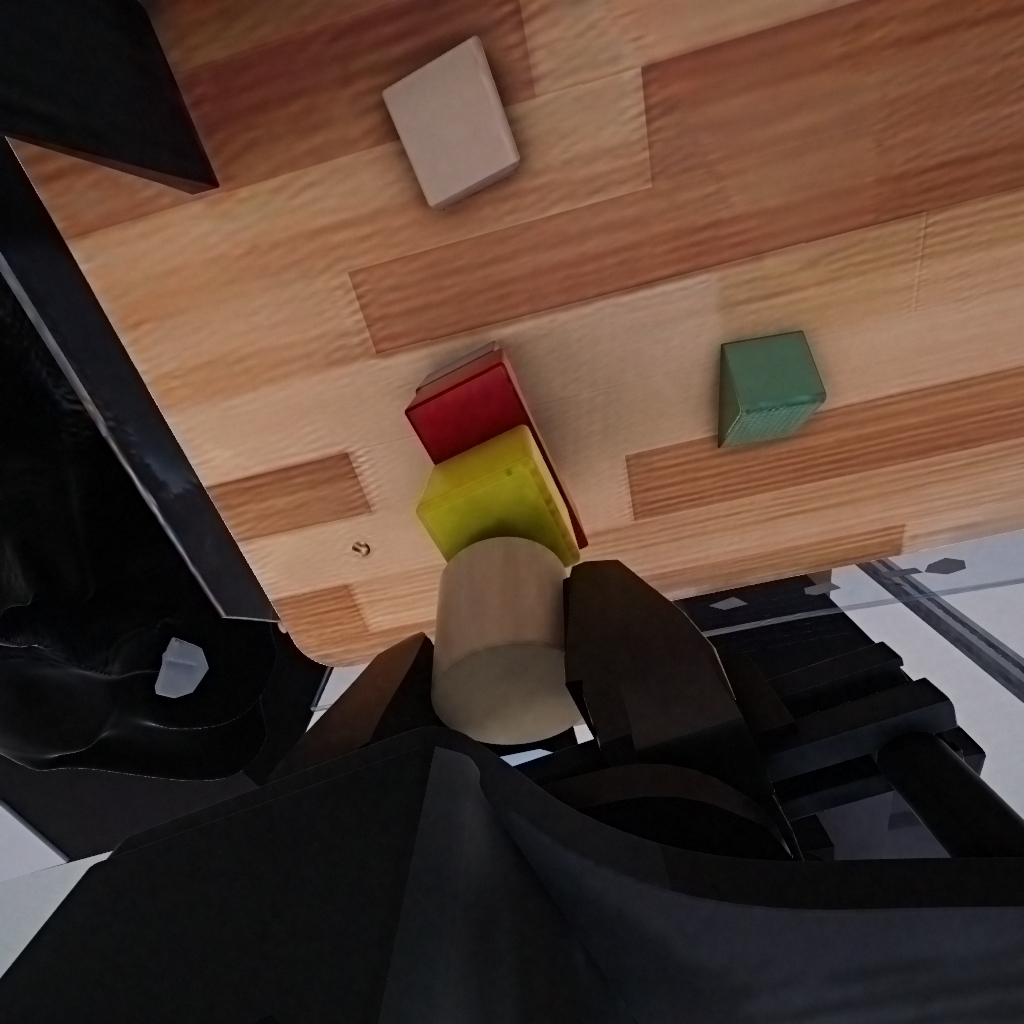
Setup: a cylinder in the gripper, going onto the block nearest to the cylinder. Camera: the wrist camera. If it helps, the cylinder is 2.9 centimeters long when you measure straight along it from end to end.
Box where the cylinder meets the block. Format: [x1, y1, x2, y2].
[320, 370, 690, 740]
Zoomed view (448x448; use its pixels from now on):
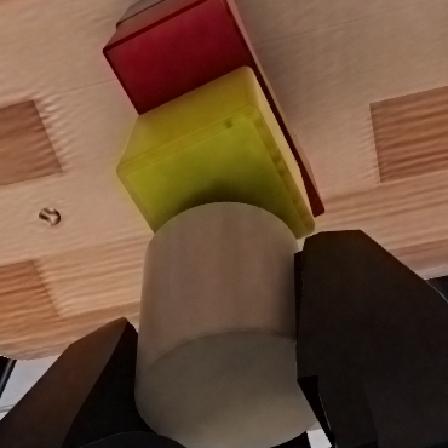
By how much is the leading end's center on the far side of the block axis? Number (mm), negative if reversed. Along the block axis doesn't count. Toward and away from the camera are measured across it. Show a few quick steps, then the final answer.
Leading end at [222, 263], block at [217, 204]
Gap along the axis ≈ 5.3 mm
Pushed straight on, it lands at [222, 247]
Its miss has a component of 43.0 px to the far side
Scale that way ≈ 4.48 px/mm
Offset = 43.0 / 4.48 = 9.6 mm
Answer: 9.6
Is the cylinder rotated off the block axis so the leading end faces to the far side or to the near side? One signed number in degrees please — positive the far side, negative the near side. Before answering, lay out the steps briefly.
If it were straight, the cylinder would be seen about 35° from end-on
It's seen about 42° from end-on
Its tail end leans 42 - 35 = 7° to the far side, so its leading end points to the near side
Answer: -7
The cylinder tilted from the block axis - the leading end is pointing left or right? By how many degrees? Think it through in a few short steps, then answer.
Leading end at [222, 263]
20 mm back along its center line: [231, 349]
If it were straight, that would be at [221, 339]
The difference has a component of 9.3 px right
At about 6.41 px/mm, that's 9.3 / 6.41 = 1.5 mm
Its tail end leans asin(1.5 / 20) = 4° that way, so its leading end points left
Answer: left, 4°
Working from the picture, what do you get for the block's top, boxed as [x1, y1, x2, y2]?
[111, 107, 317, 288]
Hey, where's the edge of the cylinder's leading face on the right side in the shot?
[299, 261]
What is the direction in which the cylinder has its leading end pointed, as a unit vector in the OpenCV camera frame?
[-0.08, -0.54, 0.84]
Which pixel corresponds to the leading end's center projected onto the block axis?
[217, 219]
